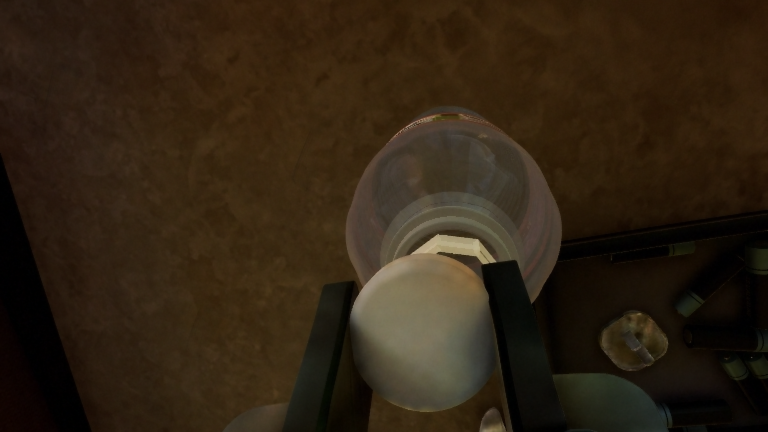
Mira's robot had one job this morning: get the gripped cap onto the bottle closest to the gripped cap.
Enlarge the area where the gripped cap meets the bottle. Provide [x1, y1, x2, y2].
[300, 162, 570, 432]
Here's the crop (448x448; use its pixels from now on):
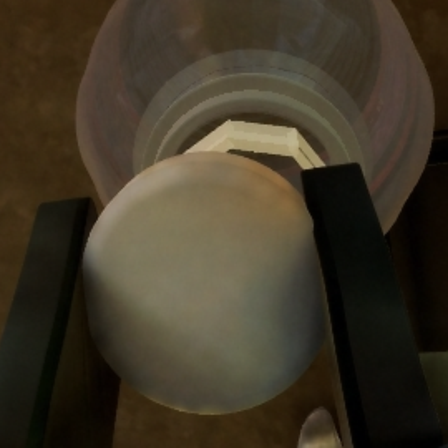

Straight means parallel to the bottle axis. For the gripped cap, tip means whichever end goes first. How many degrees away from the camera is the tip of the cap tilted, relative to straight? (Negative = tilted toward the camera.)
14.7°

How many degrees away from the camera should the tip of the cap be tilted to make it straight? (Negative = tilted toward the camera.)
-14.7°

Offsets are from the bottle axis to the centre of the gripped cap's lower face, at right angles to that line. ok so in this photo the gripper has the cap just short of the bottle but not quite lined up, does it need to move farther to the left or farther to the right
farther to the right

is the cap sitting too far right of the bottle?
no

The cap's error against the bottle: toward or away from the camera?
Away

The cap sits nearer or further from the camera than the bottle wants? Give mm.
Further, 3.0 mm.

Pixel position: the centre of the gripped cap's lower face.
(209, 267)

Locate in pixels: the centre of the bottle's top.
(251, 220)

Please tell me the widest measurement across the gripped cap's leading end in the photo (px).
238

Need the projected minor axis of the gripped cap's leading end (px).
229

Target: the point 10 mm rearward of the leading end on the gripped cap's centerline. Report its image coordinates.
(204, 290)

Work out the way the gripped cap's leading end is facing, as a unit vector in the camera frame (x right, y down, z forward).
[0.14, -0.01, 0.99]

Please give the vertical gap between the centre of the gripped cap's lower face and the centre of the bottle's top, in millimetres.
7.3

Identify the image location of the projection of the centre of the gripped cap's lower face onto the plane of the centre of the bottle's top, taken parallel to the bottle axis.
(211, 240)

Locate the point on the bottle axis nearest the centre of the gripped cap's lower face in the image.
(252, 247)
